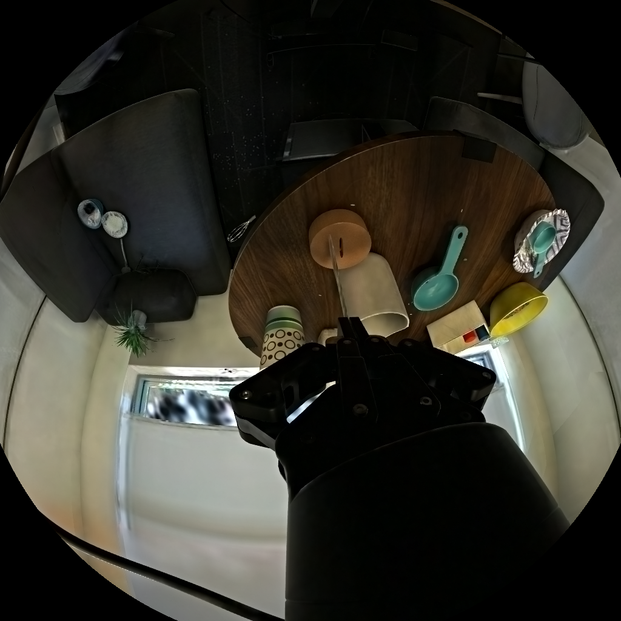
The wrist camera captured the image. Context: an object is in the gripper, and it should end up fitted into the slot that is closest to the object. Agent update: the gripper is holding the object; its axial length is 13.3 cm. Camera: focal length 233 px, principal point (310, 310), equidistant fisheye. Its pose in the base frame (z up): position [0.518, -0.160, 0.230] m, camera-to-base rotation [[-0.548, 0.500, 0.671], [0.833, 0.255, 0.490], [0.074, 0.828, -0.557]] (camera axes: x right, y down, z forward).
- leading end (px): (330, 246)
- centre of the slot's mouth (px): (341, 248)
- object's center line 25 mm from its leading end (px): (333, 258)
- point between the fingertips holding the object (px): (347, 329)
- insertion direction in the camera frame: [-0.07, -0.83, 0.56]
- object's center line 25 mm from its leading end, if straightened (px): (334, 262)
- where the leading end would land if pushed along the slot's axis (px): (329, 241)
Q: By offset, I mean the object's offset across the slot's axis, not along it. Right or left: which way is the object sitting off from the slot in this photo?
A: left
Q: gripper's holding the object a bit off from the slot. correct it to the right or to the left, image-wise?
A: to the right
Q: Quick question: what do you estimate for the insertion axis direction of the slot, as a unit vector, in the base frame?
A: [0.00, 0.00, -1.00]
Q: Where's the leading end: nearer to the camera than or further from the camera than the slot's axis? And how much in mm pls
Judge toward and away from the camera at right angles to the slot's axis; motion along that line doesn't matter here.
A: 13 mm nearer
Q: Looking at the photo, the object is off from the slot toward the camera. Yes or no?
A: Yes
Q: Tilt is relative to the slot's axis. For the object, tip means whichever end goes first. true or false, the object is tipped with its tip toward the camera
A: false
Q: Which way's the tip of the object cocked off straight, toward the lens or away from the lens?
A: Away
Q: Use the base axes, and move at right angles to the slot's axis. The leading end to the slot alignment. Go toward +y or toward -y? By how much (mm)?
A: 17 mm +y
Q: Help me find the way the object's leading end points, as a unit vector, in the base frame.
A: [0.13, 0.11, -0.99]
